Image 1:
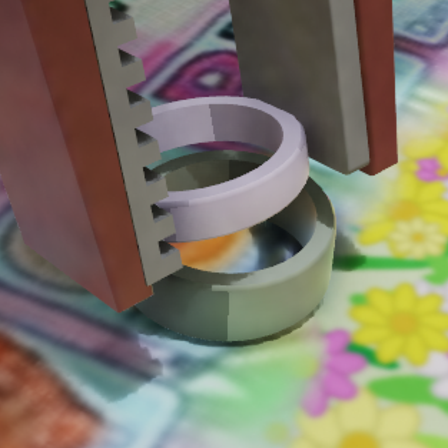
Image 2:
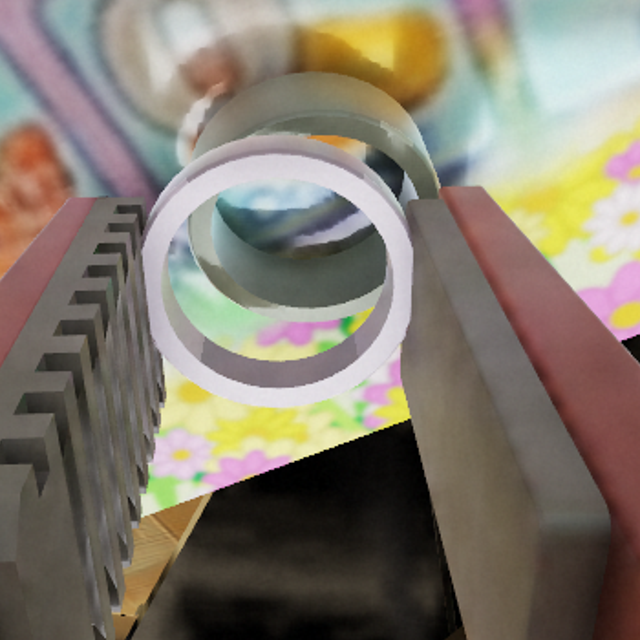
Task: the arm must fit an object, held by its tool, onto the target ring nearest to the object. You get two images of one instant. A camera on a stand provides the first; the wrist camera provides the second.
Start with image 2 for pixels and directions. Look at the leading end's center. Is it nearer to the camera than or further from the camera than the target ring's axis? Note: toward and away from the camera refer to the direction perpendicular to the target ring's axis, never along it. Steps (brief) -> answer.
Image 2: leading end at (277, 266), target ring at (316, 228)
Image 1: leading end at (199, 183), target ring at (229, 213)
Let g be the gap along the axis, d the offset away from image 2's camera, and s the offset to the right in image 2
s ≈ -4.0 mm
In image 2 it looks 2.7 mm out along the axis: 0.58 g + 0.81 d + 0.04 s = 2.7
In image 1 it looks 3.0 mm out along the axis: 0.76 g - 0.46 d + 0.45 s = 3.0
Solving: g = 5.9 mm, d = -0.7 mm
Final answer: nearer
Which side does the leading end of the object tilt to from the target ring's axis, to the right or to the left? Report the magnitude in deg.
2° right
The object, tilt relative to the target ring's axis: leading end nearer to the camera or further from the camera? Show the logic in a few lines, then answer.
Leading end at (277, 266)
10 mm back along its center line: (278, 318)
If it were straight, that would be at (285, 342)
The difference has a component of 22.8 px nearer to the camera
At about 9.42 px/mm, that's 22.8 / 9.42 = 2.4 mm
Its rear end leans asin(2.4 / 10) = 14° that way, so its leading end points further from the camera
Final answer: further
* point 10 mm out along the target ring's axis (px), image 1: (233, 142)
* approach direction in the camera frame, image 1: [-0.13, 0.81, 0.58]
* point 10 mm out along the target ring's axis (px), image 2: (327, 295)
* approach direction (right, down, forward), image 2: [-0.08, -0.63, 0.77]
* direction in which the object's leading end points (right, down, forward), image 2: [-0.02, -0.43, 0.90]
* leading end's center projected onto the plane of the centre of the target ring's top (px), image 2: (273, 228)
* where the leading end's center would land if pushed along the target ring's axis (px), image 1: (198, 224)
